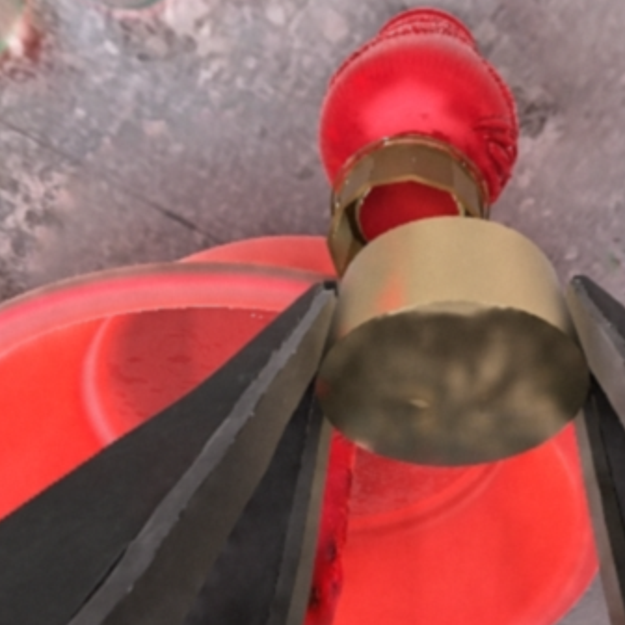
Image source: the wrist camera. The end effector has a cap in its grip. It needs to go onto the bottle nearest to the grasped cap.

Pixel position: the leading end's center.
(449, 302)
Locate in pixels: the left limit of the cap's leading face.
(340, 300)
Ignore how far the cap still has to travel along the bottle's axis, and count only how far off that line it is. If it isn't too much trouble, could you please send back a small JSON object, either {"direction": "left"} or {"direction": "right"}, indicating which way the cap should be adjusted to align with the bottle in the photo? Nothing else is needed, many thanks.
{"direction": "left"}
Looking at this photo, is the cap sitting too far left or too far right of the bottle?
It's sitting too far right.
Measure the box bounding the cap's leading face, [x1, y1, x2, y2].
[340, 214, 558, 370]
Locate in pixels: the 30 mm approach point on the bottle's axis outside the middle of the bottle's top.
(398, 331)
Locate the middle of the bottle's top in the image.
(407, 247)
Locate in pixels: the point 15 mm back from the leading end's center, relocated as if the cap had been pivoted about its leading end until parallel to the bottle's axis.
(451, 356)
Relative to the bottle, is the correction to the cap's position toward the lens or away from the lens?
Away from the lens
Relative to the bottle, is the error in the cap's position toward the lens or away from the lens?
Toward the lens
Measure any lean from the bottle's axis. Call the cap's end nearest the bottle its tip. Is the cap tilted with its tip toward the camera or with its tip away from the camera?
It's tilted 6.5° with its tip toward the camera.
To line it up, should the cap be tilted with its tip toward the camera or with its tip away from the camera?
Tilt it 6.5° with its tip away from the camera.
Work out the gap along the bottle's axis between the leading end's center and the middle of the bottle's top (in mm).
22.0 mm
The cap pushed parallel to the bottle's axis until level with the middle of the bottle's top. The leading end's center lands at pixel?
(447, 245)
